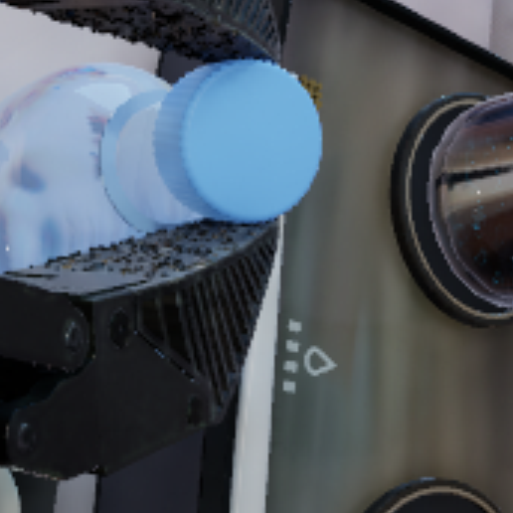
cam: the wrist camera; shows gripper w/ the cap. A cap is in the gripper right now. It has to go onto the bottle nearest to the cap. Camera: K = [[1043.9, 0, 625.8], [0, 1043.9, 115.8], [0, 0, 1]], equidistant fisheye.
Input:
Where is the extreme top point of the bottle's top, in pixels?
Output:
[170, 95]
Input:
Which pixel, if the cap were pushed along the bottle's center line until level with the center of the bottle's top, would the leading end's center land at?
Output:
[189, 153]
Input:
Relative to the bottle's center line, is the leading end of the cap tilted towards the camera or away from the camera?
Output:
away
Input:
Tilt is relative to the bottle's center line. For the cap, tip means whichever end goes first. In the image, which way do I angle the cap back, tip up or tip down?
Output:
Tip down
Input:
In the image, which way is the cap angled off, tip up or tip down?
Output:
Tip up
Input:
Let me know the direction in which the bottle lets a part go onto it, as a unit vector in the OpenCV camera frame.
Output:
[-0.81, 0.21, 0.55]
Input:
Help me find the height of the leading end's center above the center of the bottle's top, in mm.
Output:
13
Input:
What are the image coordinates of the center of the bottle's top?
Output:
[191, 155]
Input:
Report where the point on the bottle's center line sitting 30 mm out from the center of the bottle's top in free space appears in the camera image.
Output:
[275, 124]
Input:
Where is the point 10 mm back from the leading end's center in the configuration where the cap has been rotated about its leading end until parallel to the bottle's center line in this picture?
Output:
[252, 130]
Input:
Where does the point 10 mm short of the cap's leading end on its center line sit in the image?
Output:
[246, 141]
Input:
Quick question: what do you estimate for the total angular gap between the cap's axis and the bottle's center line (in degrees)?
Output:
13.8
